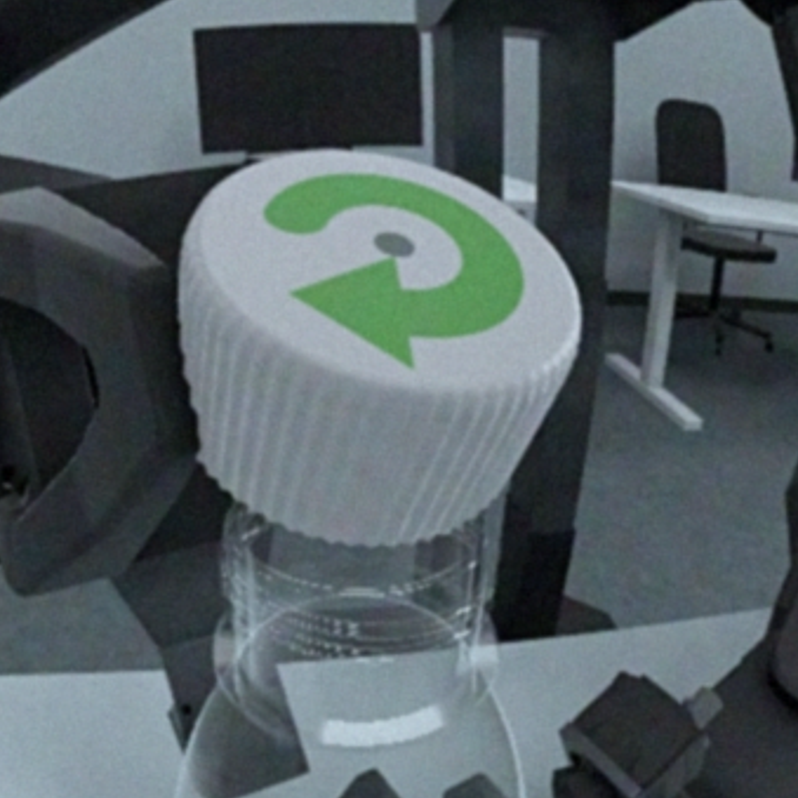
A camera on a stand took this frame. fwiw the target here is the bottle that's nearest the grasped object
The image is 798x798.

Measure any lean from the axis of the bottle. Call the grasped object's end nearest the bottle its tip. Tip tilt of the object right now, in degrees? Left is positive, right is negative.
+11°

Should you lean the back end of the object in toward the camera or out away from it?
away

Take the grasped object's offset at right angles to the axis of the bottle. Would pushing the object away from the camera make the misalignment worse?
No

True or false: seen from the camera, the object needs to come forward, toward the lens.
False

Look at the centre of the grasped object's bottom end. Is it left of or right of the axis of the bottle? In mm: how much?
0.7 mm left
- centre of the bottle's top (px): (358, 515)
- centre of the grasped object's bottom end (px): (351, 396)
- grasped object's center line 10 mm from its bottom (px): (375, 313)
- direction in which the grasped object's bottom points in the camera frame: [-0.10, 0.54, 0.83]

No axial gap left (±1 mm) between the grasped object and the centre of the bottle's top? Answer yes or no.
no
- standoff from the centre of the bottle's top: 13.9 mm
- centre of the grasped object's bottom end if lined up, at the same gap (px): (359, 387)
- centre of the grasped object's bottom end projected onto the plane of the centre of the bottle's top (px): (351, 527)
